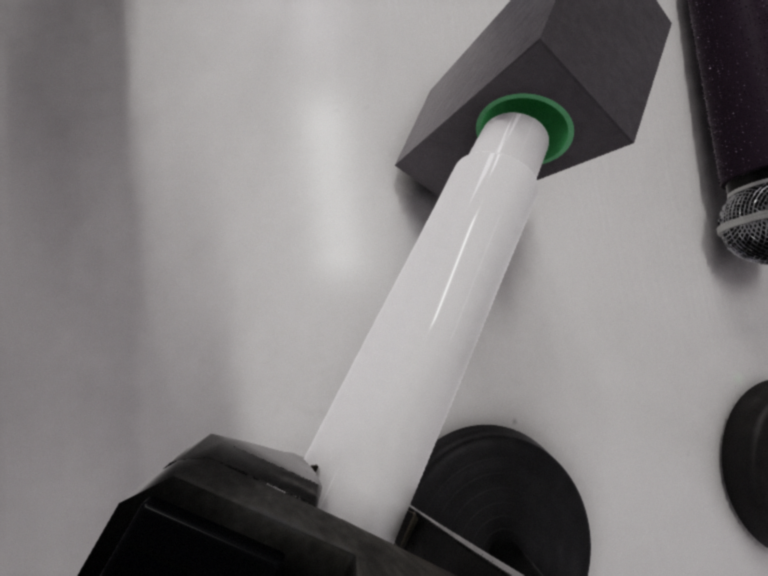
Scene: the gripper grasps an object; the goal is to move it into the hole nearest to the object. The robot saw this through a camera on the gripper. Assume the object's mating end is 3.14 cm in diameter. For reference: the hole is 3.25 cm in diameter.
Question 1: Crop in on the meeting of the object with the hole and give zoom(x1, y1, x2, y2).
zoom(280, 70, 690, 480)
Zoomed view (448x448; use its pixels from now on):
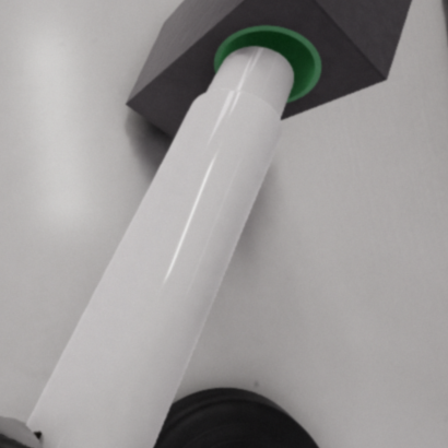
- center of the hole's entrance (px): x=263, y=70
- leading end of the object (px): x=256, y=75
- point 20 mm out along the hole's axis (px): x=245, y=117
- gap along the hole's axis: 4.4 mm
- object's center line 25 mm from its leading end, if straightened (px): x=232, y=135
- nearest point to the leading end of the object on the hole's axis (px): x=259, y=80
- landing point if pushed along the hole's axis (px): x=260, y=65
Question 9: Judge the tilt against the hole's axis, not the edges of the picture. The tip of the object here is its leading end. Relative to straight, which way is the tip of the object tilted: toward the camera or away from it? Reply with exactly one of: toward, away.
away
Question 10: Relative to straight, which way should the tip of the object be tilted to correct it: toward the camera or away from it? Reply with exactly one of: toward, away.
toward
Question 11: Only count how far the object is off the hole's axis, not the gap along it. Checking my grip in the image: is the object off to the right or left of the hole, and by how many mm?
Left, 1.7 mm
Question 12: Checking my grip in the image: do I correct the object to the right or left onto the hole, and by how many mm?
Right, 1.7 mm
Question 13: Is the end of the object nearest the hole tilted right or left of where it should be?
right
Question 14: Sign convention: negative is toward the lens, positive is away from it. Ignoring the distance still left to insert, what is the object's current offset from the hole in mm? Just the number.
-1.9
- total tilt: 3°
